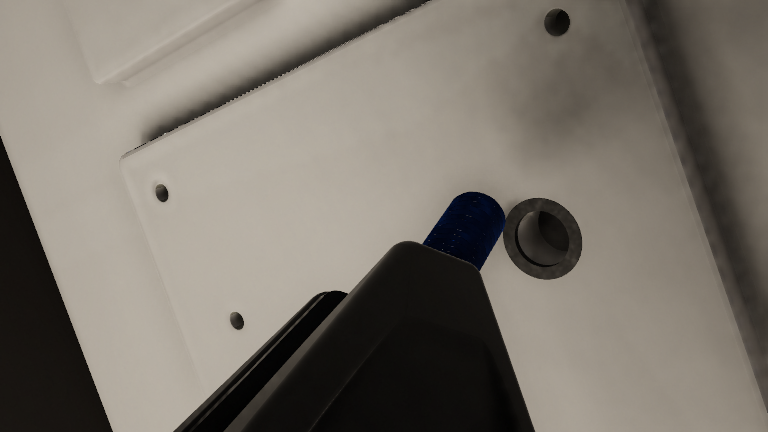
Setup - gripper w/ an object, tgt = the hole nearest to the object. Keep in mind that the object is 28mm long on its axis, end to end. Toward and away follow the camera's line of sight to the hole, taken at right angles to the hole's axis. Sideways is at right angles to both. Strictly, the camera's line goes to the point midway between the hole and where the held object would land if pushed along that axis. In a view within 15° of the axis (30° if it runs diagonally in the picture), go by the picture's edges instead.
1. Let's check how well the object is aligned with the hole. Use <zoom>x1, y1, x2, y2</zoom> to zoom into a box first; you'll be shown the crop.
<zoom>390, 70, 610, 290</zoom>
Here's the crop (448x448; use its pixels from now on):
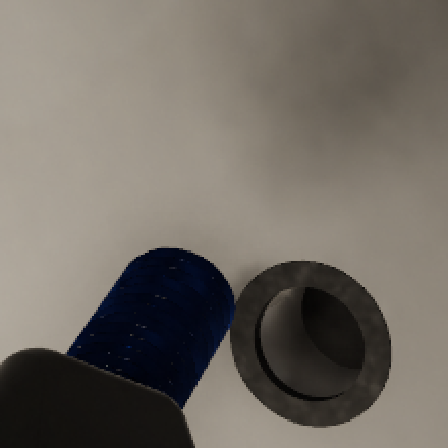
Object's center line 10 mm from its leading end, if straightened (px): (106, 334)
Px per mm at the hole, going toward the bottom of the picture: 13.6
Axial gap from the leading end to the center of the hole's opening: 12.9 mm
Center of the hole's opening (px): (308, 344)
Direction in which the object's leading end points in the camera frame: [0.39, -0.48, 0.79]
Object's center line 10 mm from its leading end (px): (130, 372)
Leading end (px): (178, 297)

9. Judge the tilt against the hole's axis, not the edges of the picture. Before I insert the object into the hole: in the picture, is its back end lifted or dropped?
Dropped

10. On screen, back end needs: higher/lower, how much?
Higher, 17°

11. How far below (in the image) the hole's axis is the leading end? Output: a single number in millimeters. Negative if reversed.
-7.5
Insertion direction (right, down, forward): [0.54, -0.23, 0.81]
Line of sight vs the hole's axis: 28 degrees
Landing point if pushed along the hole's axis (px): (256, 257)
